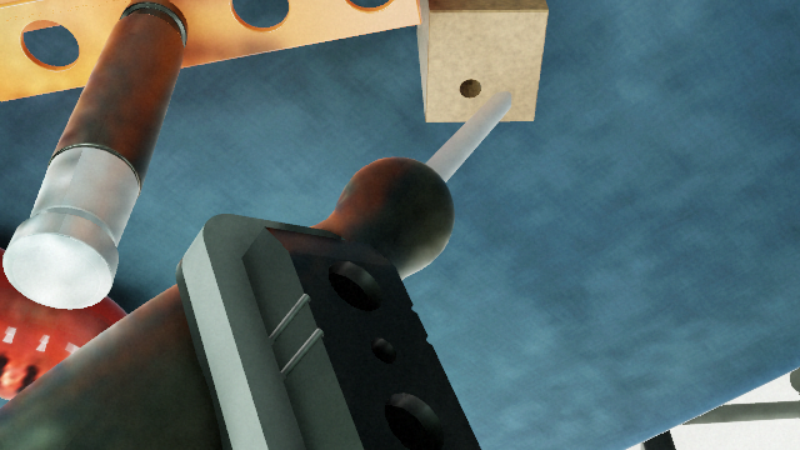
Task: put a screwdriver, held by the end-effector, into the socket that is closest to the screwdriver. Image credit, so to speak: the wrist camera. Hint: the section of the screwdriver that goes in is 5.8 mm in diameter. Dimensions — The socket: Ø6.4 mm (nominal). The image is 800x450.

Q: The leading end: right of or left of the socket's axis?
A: right
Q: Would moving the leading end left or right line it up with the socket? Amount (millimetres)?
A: left, 9.6 mm
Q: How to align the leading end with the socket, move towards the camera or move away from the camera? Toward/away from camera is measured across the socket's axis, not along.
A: away
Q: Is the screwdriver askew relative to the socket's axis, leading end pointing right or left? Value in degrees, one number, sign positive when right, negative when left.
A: +17
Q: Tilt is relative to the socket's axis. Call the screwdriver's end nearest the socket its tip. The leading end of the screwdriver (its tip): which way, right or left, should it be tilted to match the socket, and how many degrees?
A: Left, 17°
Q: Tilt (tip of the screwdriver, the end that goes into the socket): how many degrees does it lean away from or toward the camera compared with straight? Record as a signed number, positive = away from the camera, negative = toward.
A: 22°
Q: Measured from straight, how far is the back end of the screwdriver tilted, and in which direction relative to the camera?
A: 22°, toward the camera
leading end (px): (507, 95)
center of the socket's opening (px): (470, 88)
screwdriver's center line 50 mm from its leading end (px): (454, 152)
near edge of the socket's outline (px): (468, 79)
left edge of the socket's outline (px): (459, 91)
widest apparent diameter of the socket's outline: 22 px
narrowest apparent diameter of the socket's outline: 19 px
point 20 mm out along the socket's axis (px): (477, 128)
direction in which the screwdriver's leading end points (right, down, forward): [0.34, -0.38, 0.86]
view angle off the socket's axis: 32°
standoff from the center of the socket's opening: 13.3 mm
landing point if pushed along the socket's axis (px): (501, 70)
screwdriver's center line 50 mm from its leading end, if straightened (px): (535, 214)
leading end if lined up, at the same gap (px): (474, 114)
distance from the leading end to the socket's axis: 10.2 mm
